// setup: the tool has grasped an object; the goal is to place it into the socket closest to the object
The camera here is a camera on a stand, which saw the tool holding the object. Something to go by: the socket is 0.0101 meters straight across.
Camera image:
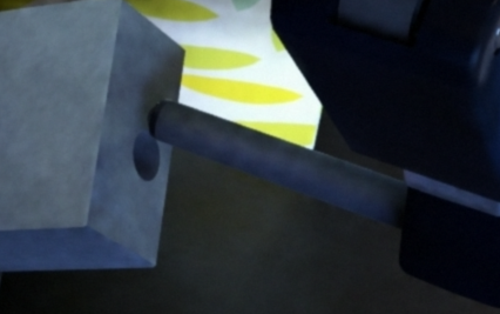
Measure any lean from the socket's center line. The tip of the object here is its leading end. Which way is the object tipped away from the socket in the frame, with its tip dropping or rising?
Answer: rising
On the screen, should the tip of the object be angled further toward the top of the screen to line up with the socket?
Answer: No
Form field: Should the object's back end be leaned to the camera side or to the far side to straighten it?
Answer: The back end should be leaned 5° to the camera side.
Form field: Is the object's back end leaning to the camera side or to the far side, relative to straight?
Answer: The back end leans 5° to the far side.
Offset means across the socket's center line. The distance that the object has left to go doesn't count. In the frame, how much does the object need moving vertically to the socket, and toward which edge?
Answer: 8.0 mm, toward the bottom edge
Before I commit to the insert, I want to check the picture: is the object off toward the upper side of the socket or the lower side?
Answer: It's off toward the upper side in the picture.
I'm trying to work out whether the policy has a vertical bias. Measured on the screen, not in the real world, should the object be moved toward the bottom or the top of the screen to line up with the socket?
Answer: Bottom
